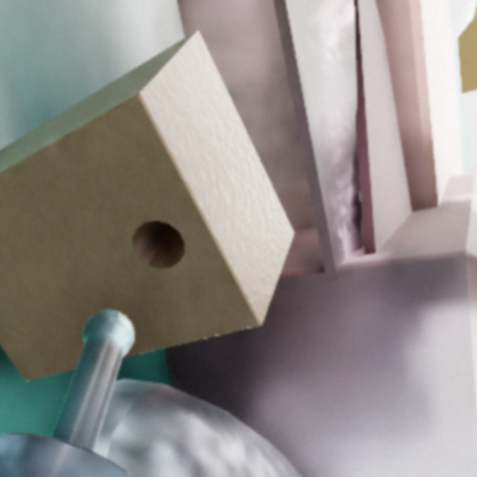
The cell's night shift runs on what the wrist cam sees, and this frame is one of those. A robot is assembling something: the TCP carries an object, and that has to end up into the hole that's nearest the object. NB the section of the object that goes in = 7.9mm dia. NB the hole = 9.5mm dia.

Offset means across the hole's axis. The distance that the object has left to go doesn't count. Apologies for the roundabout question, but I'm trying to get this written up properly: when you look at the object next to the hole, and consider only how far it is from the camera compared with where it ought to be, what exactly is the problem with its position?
It's too far from the camera
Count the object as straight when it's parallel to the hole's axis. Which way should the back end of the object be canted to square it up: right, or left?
It should be canted left.
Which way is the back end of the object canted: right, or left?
It's canted right.
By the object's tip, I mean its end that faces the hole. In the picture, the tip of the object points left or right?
left
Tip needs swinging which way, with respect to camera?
Away from the camera.
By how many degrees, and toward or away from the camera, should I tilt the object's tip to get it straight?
2 degrees, away from the camera.
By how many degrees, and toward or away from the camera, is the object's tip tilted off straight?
2 degrees, toward the camera.
